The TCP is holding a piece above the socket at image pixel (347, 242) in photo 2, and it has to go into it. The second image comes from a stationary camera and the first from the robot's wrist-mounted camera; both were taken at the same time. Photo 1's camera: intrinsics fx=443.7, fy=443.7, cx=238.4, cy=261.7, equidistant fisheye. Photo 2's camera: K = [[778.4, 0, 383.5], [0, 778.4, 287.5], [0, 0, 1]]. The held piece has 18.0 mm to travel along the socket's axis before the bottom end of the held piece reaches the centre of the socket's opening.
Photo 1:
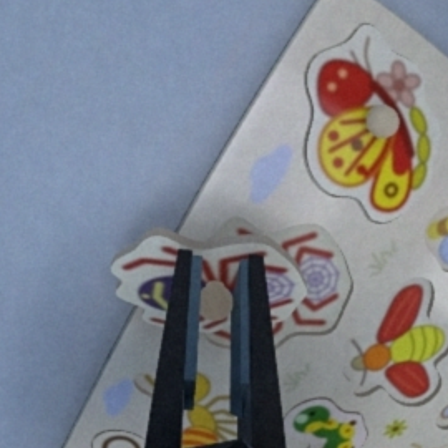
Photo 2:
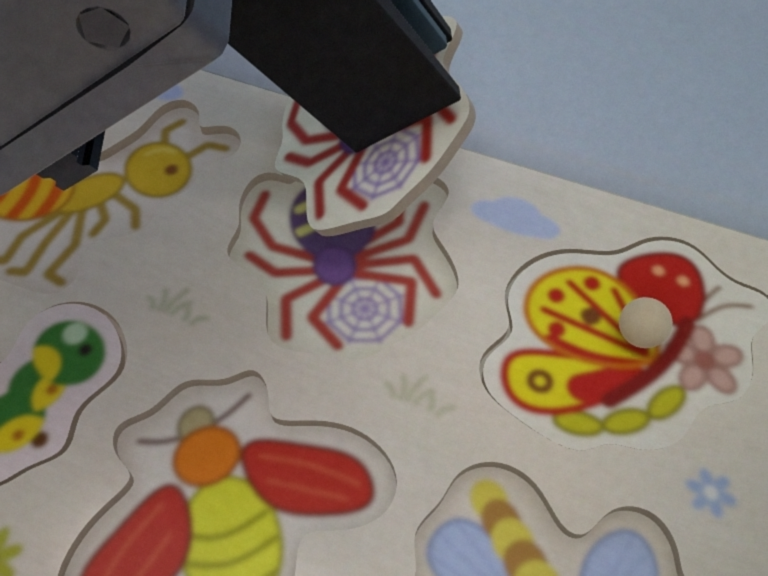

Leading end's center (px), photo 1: (208, 283)
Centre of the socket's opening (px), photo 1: (270, 288)
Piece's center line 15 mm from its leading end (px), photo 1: (206, 321)
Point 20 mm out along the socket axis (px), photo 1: (278, 311)
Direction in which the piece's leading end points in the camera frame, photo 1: [0.00, -0.80, 0.60]
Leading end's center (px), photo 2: (374, 122)
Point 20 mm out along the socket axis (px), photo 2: (344, 194)
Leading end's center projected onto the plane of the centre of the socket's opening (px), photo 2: (374, 167)
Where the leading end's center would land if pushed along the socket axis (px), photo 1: (208, 265)
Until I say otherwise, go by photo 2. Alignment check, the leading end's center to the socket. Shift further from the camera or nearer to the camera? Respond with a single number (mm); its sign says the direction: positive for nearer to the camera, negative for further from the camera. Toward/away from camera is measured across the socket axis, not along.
25.8
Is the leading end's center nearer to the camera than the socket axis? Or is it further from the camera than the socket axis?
Further
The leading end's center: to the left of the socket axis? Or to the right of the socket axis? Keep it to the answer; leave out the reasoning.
Right
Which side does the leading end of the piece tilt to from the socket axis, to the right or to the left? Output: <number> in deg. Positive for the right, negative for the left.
32.5
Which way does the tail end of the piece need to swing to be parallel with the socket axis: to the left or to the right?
Right
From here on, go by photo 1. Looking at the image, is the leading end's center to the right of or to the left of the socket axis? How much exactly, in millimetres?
Left, 22.4 mm
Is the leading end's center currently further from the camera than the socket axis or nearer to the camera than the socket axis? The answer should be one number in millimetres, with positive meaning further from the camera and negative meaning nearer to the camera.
-15.2
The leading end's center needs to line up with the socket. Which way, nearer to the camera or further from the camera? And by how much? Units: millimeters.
Further, 15.2 mm
